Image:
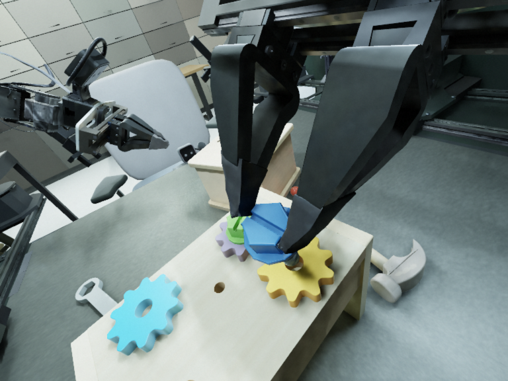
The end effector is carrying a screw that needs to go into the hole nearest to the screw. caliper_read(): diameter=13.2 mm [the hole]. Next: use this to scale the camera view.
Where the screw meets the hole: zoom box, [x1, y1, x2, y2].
[230, 210, 330, 310]
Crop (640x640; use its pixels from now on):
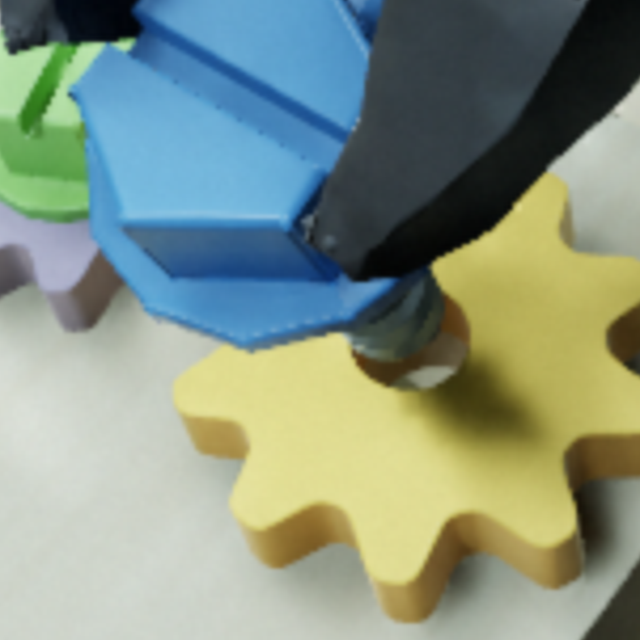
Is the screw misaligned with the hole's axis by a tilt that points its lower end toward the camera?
no
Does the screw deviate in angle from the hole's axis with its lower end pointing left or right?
right
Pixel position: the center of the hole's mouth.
x=408, y=335
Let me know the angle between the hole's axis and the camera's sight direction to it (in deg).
34°
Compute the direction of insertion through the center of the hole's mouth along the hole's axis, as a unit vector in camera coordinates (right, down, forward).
[0.26, 0.76, 0.60]
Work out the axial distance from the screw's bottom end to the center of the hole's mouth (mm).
5.1 mm
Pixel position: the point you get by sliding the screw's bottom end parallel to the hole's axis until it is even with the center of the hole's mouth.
x=403, y=335
